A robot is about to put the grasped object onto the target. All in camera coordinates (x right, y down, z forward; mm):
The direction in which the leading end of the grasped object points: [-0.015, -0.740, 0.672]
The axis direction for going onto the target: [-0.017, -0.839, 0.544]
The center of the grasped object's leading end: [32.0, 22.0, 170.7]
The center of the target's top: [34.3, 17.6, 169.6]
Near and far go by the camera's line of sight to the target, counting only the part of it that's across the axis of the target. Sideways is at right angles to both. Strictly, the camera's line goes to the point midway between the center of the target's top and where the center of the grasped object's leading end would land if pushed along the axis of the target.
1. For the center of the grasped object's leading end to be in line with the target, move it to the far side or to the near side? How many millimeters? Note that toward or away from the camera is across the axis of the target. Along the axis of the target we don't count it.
near side, 2.7 mm
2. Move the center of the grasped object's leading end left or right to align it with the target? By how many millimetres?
right, 3.0 mm
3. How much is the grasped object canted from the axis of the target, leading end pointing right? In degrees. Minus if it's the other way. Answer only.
-1.9
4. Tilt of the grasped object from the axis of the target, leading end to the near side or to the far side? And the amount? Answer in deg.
far side, 9.1°
